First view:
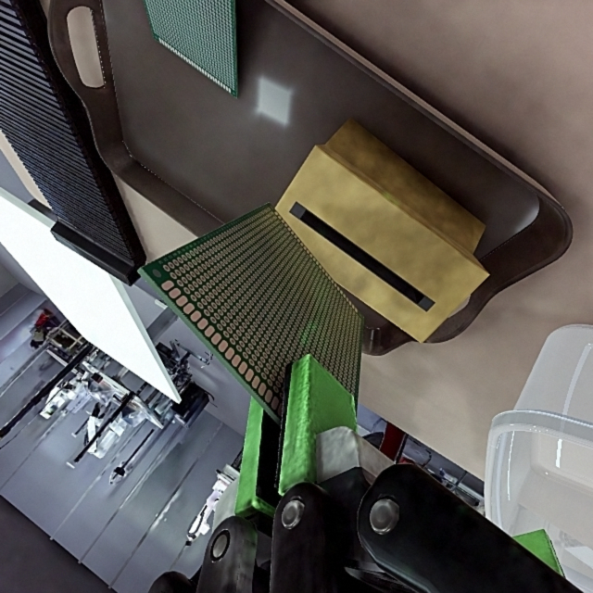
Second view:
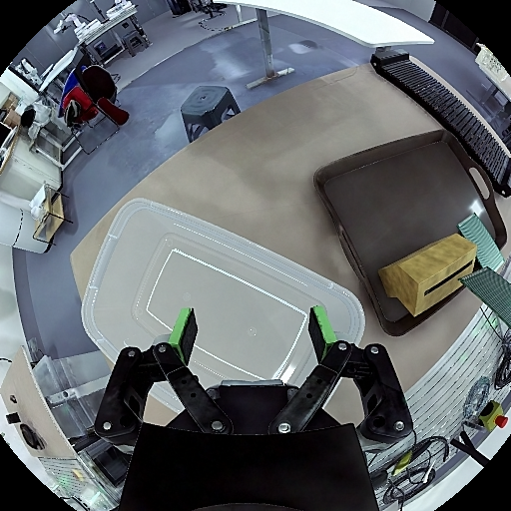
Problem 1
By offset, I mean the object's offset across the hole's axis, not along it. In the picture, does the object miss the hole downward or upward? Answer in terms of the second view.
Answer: It misses upward in the picture.
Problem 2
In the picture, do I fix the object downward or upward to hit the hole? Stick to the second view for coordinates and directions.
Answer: Fix it downward in the picture.
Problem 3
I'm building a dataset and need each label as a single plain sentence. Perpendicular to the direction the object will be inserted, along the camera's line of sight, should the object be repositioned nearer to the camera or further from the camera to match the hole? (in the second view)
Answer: It should be repositioned nearer to the camera.
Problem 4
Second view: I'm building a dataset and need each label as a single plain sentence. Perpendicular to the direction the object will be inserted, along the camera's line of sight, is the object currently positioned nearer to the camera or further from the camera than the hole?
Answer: It is positioned further from the camera.
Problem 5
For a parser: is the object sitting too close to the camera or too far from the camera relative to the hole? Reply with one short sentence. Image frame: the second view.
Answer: It is too far from the camera.
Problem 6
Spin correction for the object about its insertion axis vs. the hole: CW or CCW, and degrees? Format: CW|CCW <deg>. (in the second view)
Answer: CCW 15
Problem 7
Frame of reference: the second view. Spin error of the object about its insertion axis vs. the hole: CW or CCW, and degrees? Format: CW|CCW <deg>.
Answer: CW 15
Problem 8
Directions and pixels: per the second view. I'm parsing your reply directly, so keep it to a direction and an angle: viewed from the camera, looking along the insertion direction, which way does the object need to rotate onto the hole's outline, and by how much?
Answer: counterclockwise 15°
